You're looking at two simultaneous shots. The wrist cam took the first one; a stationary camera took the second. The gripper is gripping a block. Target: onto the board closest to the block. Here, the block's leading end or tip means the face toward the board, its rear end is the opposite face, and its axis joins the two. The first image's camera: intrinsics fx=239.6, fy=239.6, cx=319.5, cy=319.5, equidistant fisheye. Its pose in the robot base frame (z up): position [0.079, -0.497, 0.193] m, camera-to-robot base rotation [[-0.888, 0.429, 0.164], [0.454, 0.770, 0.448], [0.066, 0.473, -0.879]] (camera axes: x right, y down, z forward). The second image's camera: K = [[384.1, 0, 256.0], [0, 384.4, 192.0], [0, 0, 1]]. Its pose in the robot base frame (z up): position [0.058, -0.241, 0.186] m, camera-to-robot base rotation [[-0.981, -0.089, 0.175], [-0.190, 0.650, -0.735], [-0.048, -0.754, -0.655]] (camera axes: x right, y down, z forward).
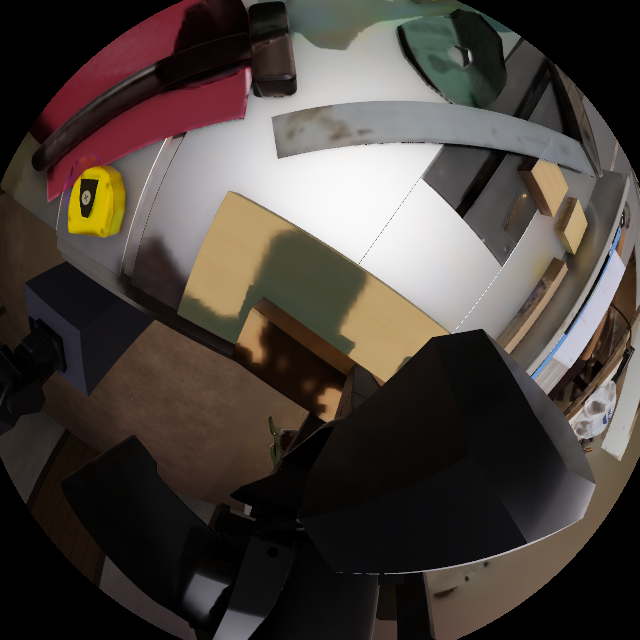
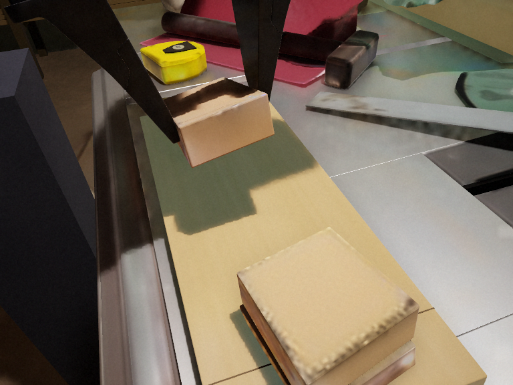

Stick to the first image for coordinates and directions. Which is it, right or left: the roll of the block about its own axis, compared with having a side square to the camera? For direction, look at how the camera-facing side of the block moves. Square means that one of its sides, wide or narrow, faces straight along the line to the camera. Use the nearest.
right
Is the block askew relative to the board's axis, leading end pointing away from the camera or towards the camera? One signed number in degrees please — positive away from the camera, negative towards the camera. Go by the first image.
5.5
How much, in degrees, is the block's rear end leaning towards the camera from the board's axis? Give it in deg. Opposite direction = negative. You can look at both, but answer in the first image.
5.5
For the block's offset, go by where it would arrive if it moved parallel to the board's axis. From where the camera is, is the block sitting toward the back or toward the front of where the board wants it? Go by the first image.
front
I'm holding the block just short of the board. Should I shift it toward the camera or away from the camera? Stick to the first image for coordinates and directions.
I should shift it away from the camera.
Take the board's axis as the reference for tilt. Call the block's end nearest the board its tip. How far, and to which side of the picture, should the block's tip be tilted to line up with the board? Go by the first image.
19.7° to the left
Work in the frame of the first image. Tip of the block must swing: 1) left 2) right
1
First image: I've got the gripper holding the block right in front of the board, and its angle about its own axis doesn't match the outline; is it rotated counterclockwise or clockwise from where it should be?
It's rotated 2.4° counterclockwise from where it should be.
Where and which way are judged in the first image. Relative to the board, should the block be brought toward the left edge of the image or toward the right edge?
It should be brought toward the right edge.
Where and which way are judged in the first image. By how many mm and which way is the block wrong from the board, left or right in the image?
25 mm left
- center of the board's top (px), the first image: (345, 336)
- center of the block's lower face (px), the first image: (311, 362)
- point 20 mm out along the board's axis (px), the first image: (349, 352)
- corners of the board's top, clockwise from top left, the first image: (227, 189), (472, 350), (406, 416), (176, 314)
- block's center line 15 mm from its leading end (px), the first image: (303, 376)
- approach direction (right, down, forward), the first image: [-0.07, -0.47, 0.88]
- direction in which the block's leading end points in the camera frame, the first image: [0.28, -0.42, 0.86]
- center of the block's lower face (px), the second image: (215, 130)
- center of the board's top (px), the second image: (252, 199)
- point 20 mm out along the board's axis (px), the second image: (250, 171)
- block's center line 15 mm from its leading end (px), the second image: (205, 104)
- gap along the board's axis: 34 mm
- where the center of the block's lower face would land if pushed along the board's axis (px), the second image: (221, 179)
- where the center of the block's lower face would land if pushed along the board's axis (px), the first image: (310, 334)
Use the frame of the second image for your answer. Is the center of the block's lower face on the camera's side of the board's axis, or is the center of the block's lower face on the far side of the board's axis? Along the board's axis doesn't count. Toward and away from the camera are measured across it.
far side
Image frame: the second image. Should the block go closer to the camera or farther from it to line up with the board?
Closer
